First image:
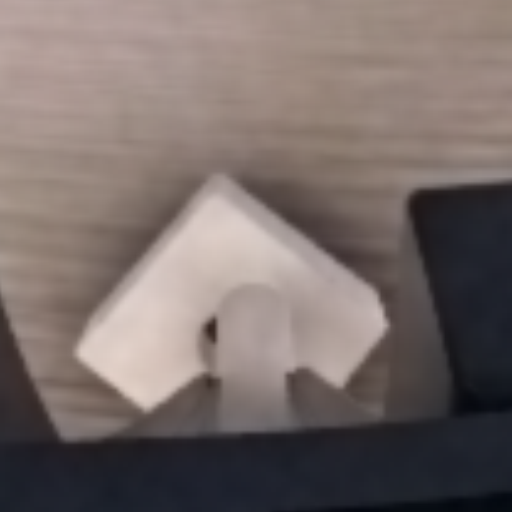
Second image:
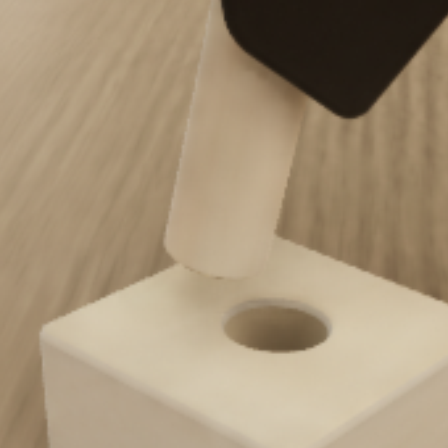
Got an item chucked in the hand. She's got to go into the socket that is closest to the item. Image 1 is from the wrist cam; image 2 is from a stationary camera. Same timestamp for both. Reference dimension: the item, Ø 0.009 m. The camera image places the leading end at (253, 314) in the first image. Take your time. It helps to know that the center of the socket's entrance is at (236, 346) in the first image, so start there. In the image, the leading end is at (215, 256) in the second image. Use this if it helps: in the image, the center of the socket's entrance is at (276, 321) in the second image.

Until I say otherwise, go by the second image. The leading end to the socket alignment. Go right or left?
right
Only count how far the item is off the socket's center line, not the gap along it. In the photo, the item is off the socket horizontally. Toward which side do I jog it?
The right side
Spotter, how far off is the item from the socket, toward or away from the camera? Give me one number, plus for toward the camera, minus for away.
-2.4 mm
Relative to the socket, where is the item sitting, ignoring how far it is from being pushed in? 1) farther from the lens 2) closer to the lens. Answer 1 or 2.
1
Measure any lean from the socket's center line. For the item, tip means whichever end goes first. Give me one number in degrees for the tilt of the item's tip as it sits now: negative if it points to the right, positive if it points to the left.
+11°
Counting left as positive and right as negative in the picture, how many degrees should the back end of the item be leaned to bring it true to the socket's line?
11°
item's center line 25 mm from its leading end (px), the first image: (255, 412)
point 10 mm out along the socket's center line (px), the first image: (234, 368)
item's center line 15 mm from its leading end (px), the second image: (251, 93)
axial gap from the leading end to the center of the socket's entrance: 4.9 mm
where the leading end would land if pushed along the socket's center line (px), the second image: (214, 306)
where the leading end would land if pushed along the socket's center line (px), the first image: (253, 304)
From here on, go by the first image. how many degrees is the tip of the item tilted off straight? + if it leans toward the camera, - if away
+11°
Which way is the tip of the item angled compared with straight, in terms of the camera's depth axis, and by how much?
Toward the camera, 11°
